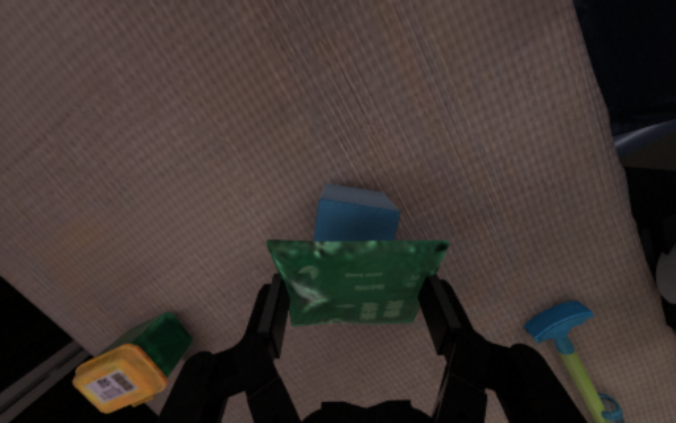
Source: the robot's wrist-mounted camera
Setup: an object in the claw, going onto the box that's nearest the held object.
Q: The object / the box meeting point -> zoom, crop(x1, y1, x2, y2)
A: crop(210, 140, 480, 410)
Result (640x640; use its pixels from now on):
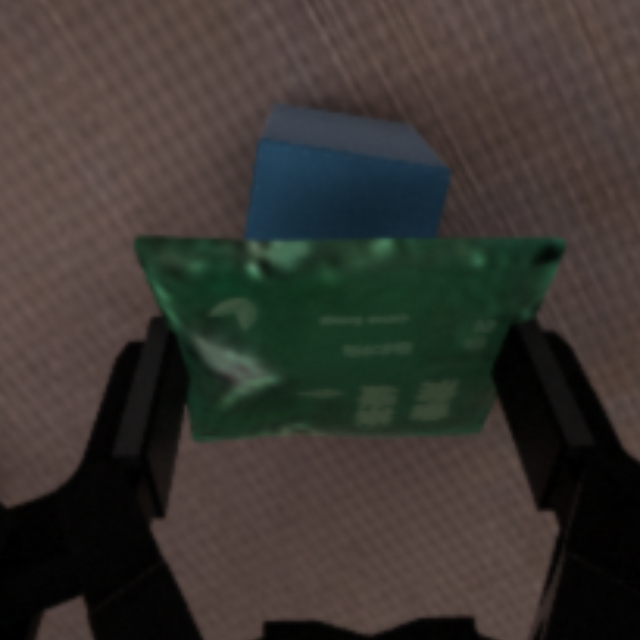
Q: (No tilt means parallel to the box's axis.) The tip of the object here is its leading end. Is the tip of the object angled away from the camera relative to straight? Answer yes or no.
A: no
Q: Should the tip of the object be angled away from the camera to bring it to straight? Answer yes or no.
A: yes
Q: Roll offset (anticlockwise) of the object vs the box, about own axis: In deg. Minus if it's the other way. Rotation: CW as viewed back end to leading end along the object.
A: 8
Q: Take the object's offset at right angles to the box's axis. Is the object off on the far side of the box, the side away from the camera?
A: No
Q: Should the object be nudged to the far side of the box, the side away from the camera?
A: Yes
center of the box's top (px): [336, 260]
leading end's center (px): [343, 349]
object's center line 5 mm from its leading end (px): [345, 368]
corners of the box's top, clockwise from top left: [257, 138], [453, 169], [406, 369], [229, 343]
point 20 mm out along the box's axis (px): [338, 286]
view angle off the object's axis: 61 deg
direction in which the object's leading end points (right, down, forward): [-0.02, -0.69, 0.72]
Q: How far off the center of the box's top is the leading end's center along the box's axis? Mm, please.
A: Hard to tell at this size: roughly 58 to 80 mm. A closer look would help.
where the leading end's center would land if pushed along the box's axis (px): [334, 250]
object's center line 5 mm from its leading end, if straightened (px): [345, 361]
